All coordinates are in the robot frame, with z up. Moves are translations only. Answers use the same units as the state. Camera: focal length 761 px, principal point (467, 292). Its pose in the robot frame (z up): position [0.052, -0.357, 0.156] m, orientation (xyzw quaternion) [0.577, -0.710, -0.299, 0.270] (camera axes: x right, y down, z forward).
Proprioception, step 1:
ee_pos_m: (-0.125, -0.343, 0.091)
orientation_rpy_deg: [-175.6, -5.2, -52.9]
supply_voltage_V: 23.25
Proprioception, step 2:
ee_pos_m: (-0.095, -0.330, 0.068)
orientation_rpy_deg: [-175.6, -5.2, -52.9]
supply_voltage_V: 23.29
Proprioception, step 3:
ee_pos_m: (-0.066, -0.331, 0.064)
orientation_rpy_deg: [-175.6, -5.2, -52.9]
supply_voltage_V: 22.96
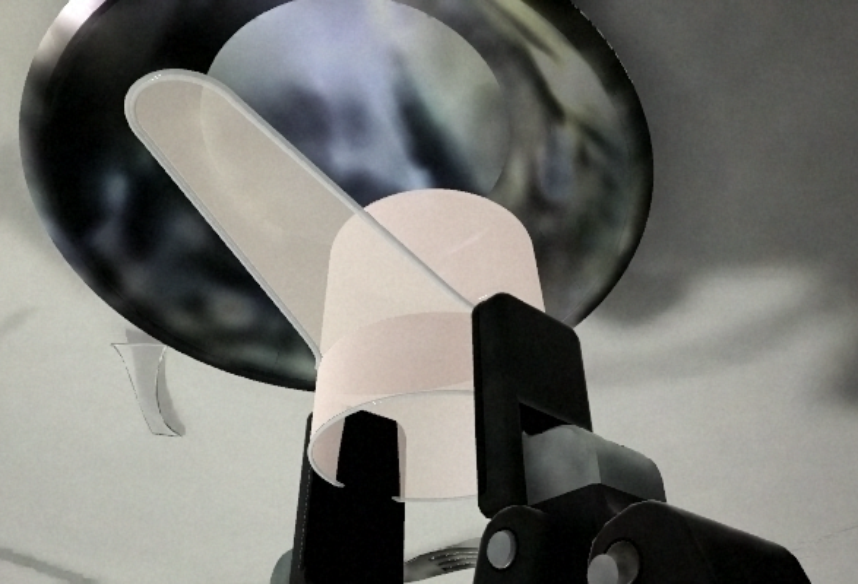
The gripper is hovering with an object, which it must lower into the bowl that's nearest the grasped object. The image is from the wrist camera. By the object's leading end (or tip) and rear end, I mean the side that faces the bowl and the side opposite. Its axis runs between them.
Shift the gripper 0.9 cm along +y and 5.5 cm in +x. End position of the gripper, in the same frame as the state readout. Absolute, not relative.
(-0.011, -0.322, 0.064)

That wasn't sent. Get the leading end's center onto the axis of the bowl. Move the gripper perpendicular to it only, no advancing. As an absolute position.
(-0.057, -0.315, 0.064)
